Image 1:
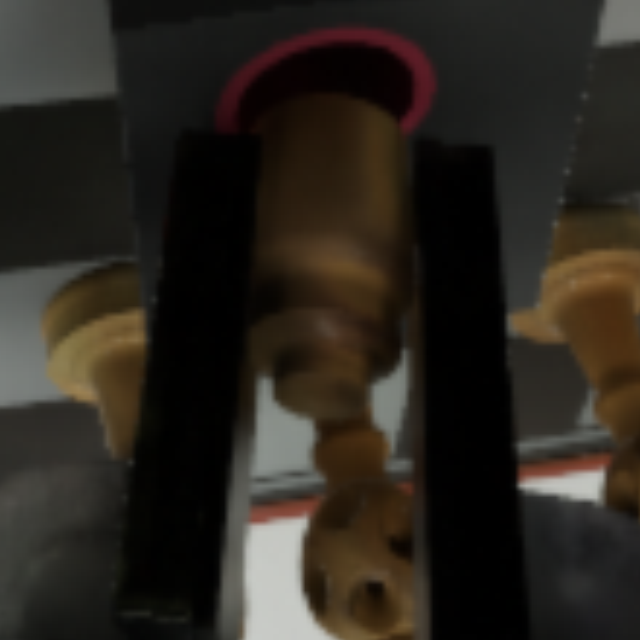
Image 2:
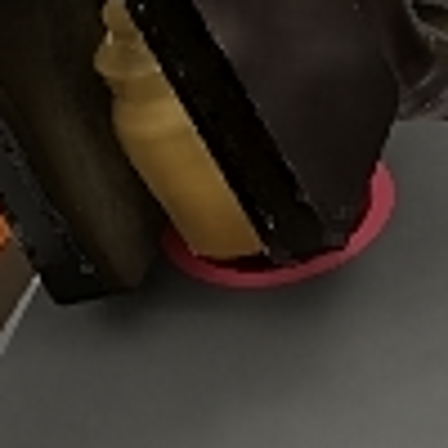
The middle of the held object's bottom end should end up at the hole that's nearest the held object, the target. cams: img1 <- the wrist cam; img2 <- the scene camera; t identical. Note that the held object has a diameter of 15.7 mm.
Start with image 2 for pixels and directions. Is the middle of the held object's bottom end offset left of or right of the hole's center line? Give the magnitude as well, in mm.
Left, 1.1 mm

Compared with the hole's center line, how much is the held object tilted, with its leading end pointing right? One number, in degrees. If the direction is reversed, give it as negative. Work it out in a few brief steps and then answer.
Leading end at [262, 207]
10 mm back along its center line: [212, 119]
If it were straight, that would be at [239, 116]
The difference has a component of 27.2 px left
At about 11.8 px/mm, that's 27.2 / 11.8 = 2.3 mm
Its rear end leans asin(2.3 / 10) = 13° that way, so its leading end points right
Answer: 13

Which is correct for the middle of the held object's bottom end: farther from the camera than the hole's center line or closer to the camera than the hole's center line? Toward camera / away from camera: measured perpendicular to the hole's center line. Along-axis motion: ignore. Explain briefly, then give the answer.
Image 2: leading end at [262, 207], hole at [276, 209]
Image 1: leading end at [328, 138], hole at [326, 104]
Let g be the gap along the axis, d the offset away from image 2's camera, and s the offset to the right in image 2
s ≈ -1.1 mm
In image 2 it looks 0.4 mm out along the axis: 0.8 g + 0.6 d = 0.4
In image 1 it looks 2.9 mm out along the axis: 0.81 g - 0.57 d - 0.14 s = 2.9
Solving: g = 2.0 mm, d = -2.0 mm
Answer: Closer

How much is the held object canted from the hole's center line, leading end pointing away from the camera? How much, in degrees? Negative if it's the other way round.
-6
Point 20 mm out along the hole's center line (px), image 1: [382, 310]
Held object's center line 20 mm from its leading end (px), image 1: [322, 355]
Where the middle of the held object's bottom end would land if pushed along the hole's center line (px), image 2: [267, 225]
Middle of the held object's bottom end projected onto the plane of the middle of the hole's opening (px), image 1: [323, 120]
